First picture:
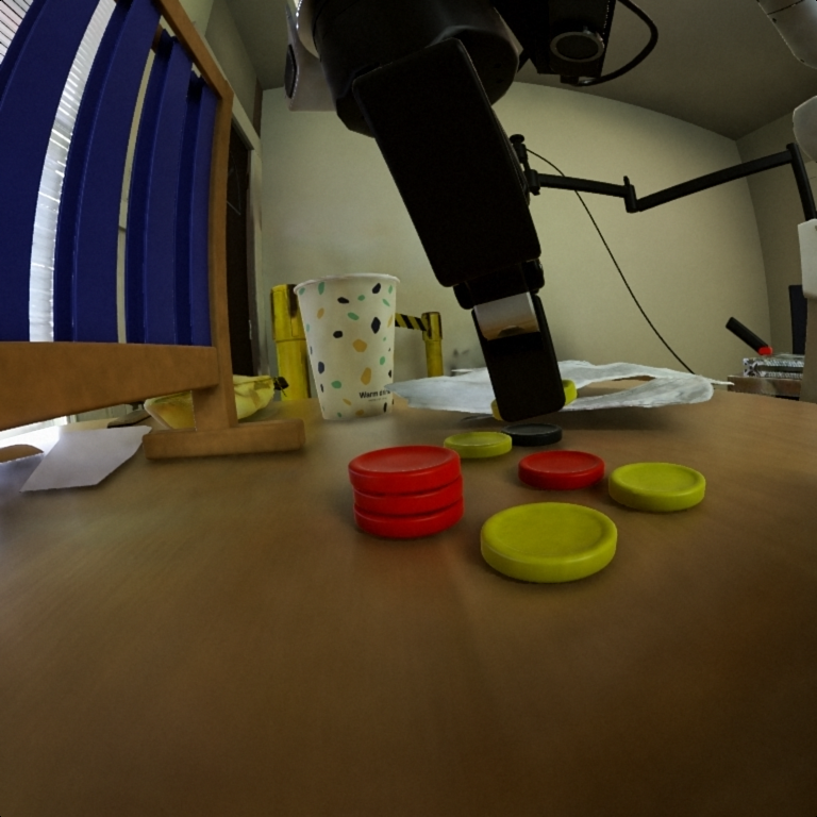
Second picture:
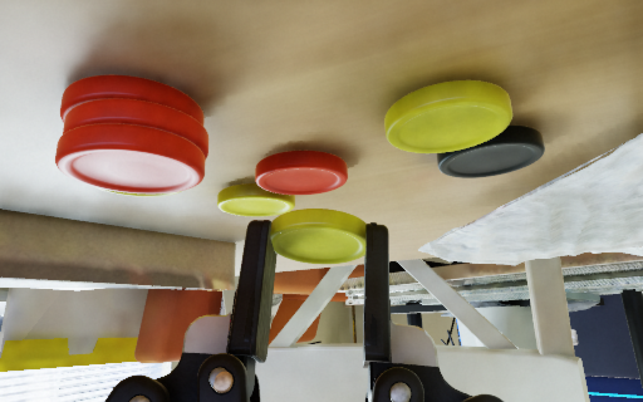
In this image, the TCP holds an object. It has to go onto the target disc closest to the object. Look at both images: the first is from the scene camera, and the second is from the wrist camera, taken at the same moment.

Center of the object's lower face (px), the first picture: (535, 406)
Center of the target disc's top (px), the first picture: (561, 460)
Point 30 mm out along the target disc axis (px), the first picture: (559, 376)
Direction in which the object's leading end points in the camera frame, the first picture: [0.30, 0.94, 0.13]
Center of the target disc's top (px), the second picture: (302, 182)
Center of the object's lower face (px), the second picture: (320, 230)
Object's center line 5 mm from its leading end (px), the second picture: (319, 245)
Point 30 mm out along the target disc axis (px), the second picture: (304, 270)
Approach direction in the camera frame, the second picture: [-0.04, -0.96, 0.28]
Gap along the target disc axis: 19 mm
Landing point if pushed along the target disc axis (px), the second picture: (317, 173)
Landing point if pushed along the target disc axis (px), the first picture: (536, 457)
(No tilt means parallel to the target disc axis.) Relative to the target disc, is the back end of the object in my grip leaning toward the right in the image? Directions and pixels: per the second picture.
No
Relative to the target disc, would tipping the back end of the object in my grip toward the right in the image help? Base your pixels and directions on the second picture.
Yes
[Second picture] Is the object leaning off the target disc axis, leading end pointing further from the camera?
Yes
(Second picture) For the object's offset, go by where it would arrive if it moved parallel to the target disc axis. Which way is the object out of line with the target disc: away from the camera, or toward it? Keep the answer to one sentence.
It is out of line toward the camera.
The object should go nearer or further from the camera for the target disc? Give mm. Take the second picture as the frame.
Further, 9 mm.
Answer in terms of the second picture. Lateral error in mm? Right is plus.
5 mm
